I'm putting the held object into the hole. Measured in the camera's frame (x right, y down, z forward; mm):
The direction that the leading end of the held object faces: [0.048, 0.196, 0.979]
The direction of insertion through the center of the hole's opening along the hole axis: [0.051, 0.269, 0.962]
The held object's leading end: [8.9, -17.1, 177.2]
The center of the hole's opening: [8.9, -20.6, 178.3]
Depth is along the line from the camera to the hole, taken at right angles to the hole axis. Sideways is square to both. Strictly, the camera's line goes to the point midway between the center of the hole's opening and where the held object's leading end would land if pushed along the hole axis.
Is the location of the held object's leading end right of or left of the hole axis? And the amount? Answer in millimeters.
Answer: 0.1 mm right
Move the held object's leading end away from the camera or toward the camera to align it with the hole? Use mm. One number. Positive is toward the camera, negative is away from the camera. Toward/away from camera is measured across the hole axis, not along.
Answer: -3.6
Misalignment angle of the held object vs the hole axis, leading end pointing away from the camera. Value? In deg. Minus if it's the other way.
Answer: 4
